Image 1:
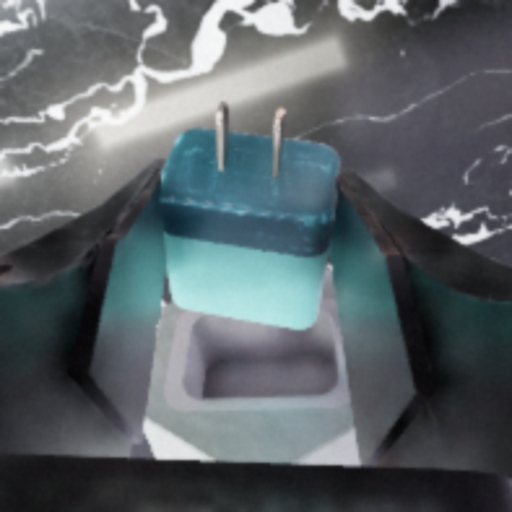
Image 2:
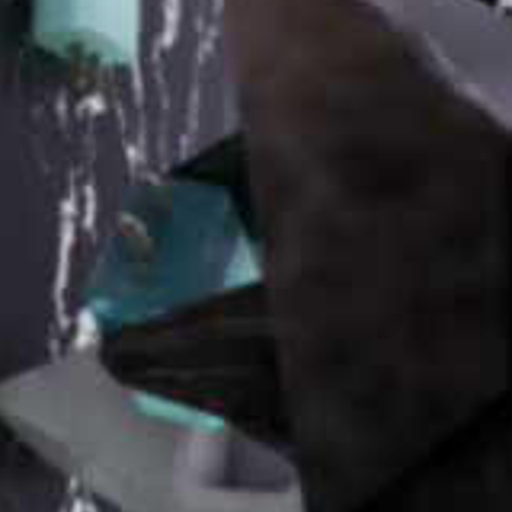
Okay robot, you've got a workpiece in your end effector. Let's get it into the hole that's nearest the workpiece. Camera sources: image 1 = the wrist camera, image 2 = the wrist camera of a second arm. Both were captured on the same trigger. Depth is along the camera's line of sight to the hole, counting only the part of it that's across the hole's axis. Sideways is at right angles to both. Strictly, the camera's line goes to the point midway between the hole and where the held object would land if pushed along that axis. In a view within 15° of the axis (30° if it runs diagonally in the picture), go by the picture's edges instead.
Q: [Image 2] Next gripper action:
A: Swing the workpiece's back end 11° left and 2° closer to the camera, pivoting on its leading end. Twist it 9° counterclockwise, as seen from its back end. Shift the workpiece 1.6 mm right and 1.7 mm closer to the camera. Then push it straight in.
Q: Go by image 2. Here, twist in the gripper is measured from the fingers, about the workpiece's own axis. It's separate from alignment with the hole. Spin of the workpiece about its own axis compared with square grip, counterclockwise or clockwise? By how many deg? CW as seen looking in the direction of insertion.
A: Clockwise, 10°
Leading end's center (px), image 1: (248, 285)
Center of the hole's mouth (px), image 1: (260, 350)
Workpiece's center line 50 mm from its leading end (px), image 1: (250, 149)
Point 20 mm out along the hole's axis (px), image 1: (250, 305)
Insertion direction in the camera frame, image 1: [0.16, 0.84, 0.52]
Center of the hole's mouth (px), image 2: (250, 402)
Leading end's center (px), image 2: (205, 355)
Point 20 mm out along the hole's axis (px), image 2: (221, 366)
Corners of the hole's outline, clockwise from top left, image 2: (207, 320), (313, 321), (299, 494), (185, 486)
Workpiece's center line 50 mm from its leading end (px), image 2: (150, 227)
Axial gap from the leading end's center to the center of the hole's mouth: 25.7 mm
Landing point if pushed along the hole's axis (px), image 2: (242, 401)
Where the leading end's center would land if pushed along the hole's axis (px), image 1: (260, 344)
